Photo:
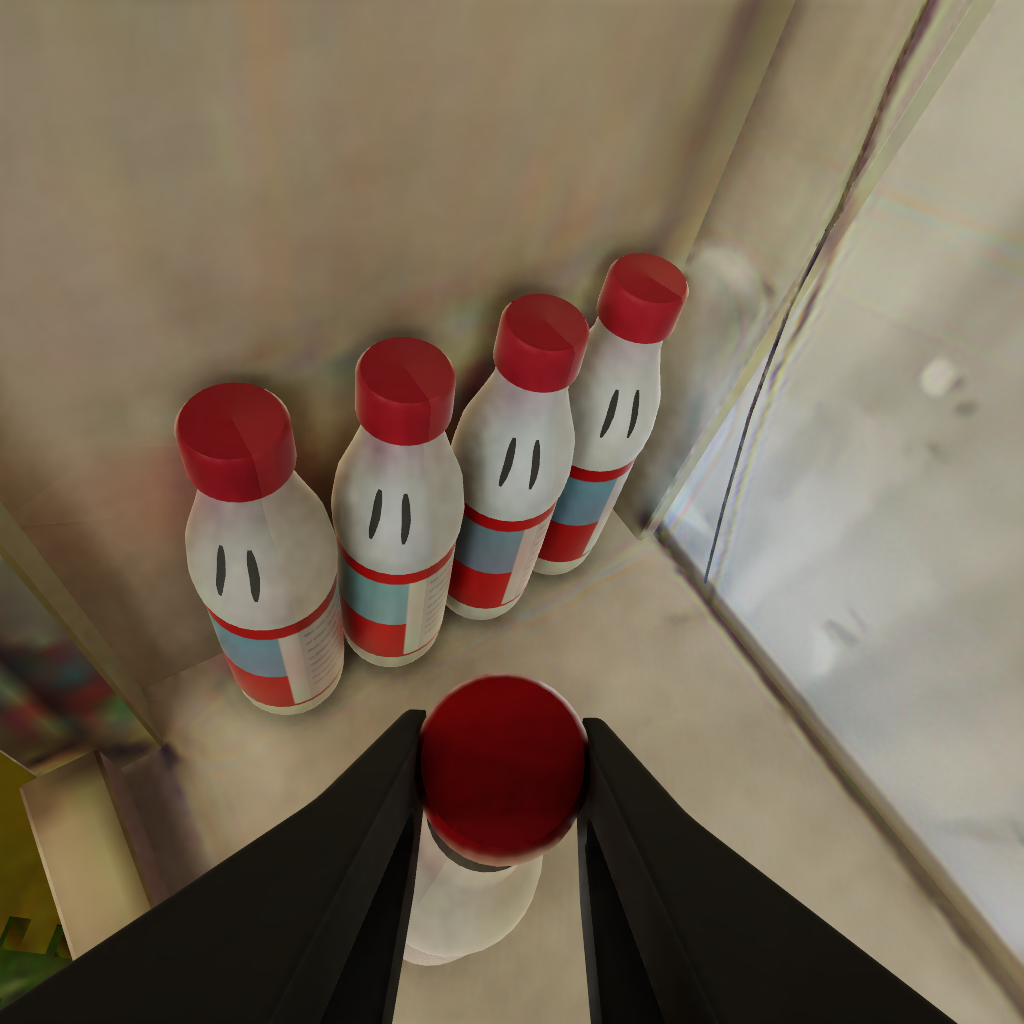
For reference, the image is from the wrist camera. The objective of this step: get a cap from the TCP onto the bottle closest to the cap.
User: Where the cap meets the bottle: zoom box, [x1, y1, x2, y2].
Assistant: [290, 620, 630, 960]
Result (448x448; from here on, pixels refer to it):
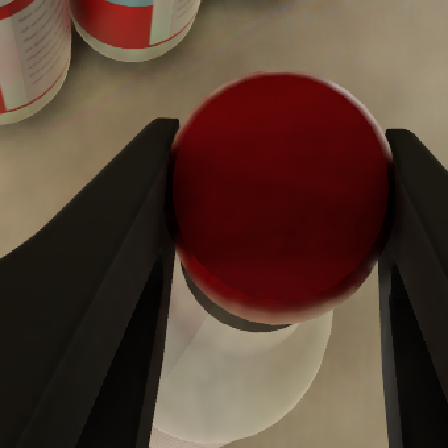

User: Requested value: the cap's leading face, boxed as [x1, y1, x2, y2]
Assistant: [170, 97, 387, 325]

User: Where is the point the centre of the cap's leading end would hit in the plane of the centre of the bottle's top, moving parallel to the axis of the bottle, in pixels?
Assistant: (258, 239)

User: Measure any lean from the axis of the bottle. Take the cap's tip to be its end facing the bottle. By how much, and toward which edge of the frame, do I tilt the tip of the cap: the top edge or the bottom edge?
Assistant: 4.6° toward the bottom edge

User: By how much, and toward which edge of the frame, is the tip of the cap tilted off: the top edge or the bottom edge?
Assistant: 4.6° toward the top edge

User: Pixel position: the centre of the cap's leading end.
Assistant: (279, 204)

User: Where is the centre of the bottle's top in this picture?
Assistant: (259, 243)

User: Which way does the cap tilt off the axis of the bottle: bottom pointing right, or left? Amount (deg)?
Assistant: 8.1 degrees right

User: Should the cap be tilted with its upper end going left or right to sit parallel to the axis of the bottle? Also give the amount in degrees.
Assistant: 8.1 degrees right

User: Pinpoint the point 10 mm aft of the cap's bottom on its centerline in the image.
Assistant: (280, 189)

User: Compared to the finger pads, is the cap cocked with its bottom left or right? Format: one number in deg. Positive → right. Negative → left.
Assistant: 0.3

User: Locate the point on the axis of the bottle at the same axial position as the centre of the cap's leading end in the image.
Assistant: (280, 209)
